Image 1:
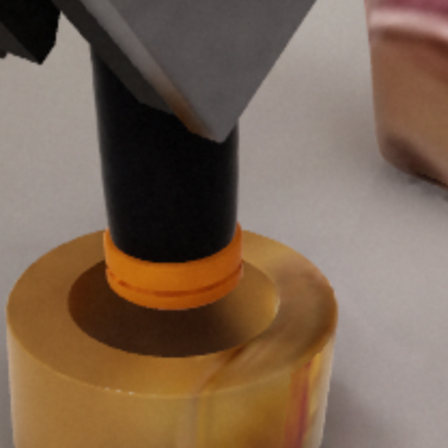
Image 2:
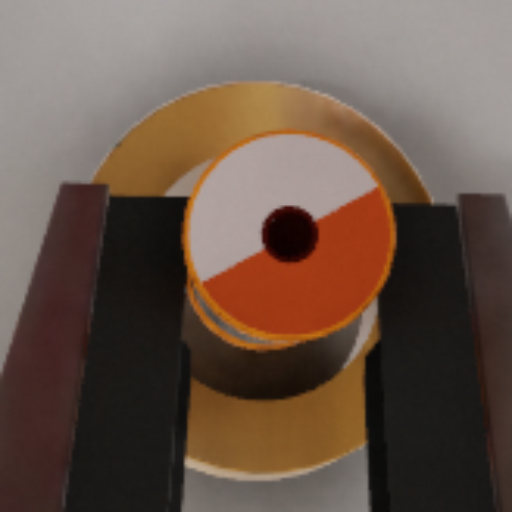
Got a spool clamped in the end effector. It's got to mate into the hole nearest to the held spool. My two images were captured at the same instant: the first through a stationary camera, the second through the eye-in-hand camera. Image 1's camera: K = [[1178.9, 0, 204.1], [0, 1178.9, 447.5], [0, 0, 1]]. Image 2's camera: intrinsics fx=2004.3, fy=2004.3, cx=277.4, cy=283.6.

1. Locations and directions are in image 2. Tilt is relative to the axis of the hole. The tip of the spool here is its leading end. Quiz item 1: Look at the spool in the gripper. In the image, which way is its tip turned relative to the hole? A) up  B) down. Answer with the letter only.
A
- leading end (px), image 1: (175, 274)
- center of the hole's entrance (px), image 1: (173, 298)
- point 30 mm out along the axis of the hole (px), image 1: (179, 74)
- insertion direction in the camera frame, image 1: [-0.04, 0.79, 0.61]
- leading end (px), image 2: (263, 271)
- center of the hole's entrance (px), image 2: (259, 275)
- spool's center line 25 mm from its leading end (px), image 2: (273, 258)
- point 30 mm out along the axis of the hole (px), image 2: (275, 237)
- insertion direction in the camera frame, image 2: [-0.06, 0.12, 0.99]
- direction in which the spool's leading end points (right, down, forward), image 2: [-0.04, 0.05, 1.00]
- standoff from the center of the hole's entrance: 3.8 mm
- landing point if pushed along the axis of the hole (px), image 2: (262, 275)
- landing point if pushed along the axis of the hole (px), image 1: (174, 299)

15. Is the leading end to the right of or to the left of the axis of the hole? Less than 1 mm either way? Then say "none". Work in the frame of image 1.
none

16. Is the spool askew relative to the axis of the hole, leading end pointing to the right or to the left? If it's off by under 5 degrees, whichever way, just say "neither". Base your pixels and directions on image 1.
neither

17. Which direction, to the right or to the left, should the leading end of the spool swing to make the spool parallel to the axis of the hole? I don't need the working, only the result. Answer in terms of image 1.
left
